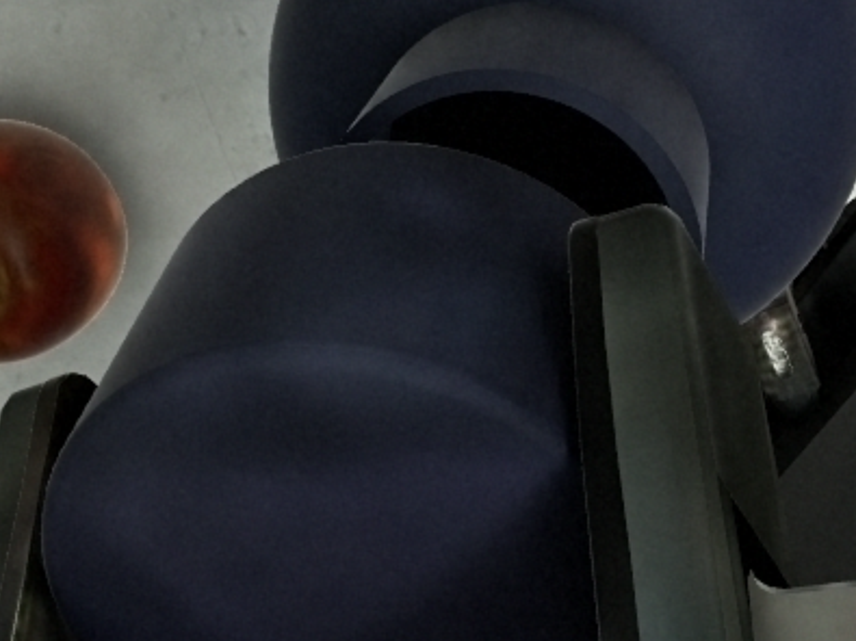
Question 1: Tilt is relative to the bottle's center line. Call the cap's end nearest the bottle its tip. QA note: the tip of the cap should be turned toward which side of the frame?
Right
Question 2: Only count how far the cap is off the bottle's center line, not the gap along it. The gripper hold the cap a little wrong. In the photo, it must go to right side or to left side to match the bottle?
Right side
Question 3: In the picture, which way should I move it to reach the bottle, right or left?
right
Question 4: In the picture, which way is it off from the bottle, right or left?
left
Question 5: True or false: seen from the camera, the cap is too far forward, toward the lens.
False
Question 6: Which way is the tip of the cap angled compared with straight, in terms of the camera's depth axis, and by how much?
Toward the camera, 4°
